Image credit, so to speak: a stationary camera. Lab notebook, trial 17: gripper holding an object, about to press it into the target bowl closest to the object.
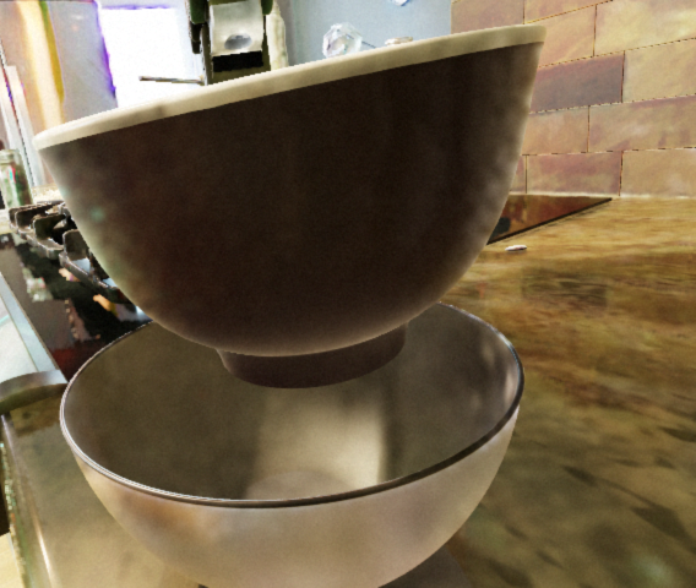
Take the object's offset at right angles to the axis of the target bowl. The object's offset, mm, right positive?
9.8 mm
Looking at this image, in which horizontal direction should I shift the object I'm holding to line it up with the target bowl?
To the left.
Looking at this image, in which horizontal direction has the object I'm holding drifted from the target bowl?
To the right.
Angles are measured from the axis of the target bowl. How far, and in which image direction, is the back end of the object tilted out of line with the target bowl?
3.0° to the left
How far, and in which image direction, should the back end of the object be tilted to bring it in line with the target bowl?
3.0° to the right
